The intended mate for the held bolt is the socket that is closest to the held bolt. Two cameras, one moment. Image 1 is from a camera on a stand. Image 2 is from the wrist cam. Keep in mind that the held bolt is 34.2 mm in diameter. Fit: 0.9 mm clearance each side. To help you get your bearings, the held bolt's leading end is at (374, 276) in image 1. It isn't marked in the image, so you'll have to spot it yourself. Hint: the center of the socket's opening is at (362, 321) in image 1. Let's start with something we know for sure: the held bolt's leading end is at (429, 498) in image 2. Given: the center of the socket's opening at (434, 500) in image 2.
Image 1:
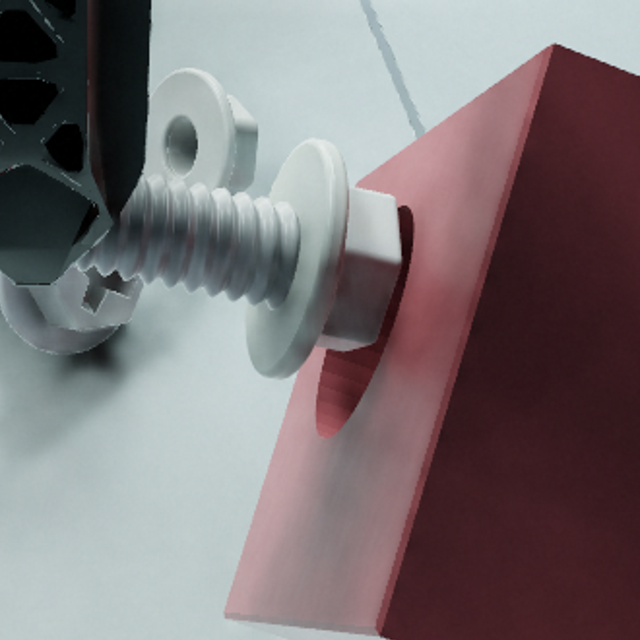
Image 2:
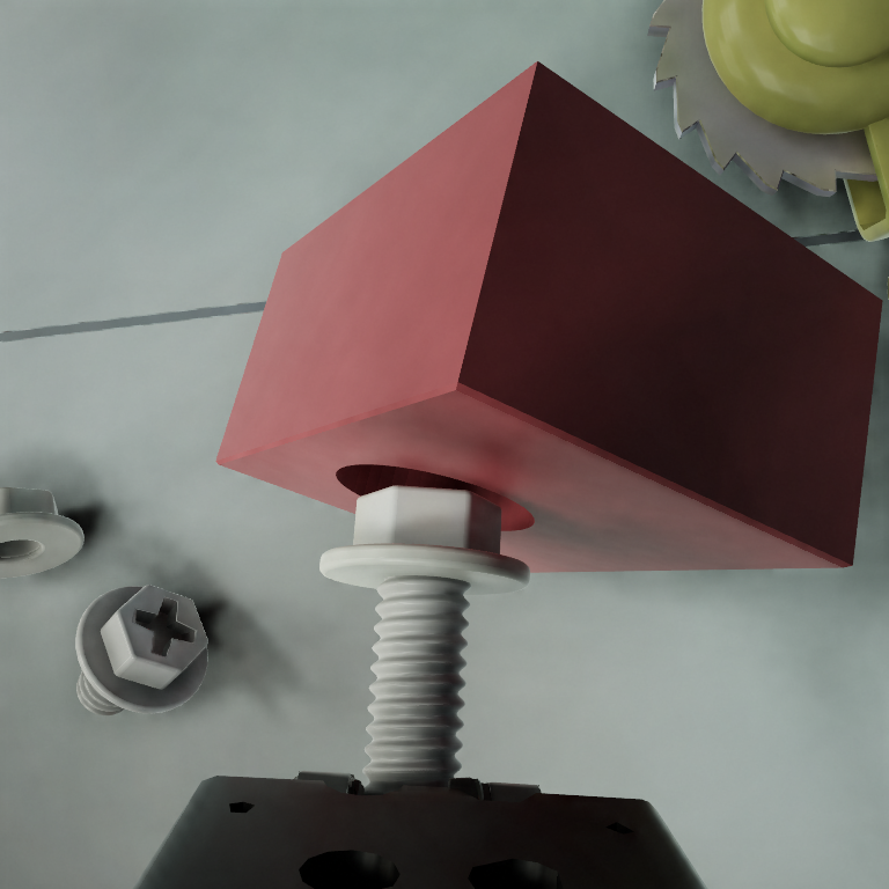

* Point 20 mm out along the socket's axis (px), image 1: (234, 276)
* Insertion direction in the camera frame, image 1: [0.93, 0.33, 0.17]
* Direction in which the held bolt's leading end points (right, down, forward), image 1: [0.94, 0.18, 0.27]
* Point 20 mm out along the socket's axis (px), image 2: (407, 611)
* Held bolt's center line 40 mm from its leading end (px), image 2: (413, 751)
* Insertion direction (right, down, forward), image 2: [0.23, -0.93, 0.28]
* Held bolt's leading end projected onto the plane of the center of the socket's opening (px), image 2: (432, 487)
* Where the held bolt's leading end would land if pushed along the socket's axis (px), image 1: (388, 281)

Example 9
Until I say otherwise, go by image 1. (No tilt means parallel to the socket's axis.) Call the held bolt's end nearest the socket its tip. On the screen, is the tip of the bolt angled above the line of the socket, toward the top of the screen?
Yes

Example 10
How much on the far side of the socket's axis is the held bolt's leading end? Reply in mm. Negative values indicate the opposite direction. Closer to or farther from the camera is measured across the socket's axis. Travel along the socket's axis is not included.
-6.1

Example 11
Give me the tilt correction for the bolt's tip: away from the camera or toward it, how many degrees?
Toward the camera, 7°

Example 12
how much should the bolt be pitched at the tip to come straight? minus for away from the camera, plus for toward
+7°
